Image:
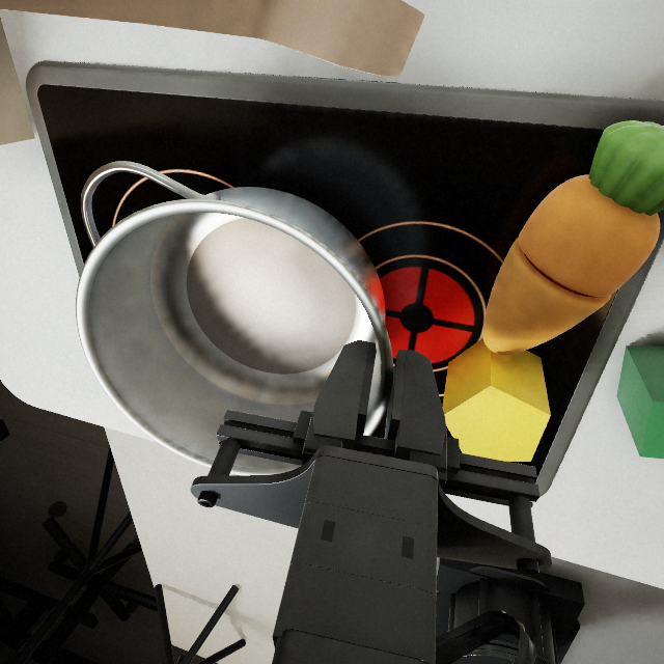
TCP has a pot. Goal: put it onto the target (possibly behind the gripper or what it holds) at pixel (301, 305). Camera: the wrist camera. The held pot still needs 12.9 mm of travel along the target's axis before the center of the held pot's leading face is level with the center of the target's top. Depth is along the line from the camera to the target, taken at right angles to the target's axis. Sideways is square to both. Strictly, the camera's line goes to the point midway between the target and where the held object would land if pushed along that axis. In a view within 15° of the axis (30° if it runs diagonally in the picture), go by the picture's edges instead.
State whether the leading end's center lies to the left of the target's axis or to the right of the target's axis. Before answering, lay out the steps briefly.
Leading end at x=269, y=302, target at x=301, y=305
Gap along the axis ≈ 12.9 mm
Pushed straight on, it lands at x=280, y=291
Its miss has a component of 25.5 px left
Scale that way ≈ 2.02 px/mm
Offset = 25.5 / 2.02 = 12.6 mm
Answer: Left
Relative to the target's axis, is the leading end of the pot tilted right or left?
Left
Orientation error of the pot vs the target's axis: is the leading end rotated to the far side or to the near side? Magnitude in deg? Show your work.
If it were straight, the pot would be seen about 37° from end-on
It's seen about 32° from end-on
Its tail end leans 37 - 32 = 5° to the near side, so its leading end points to the far side
Answer: Far side, 5°
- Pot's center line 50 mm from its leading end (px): x=231, y=361
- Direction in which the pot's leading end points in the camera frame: [0.17, -0.50, 0.85]
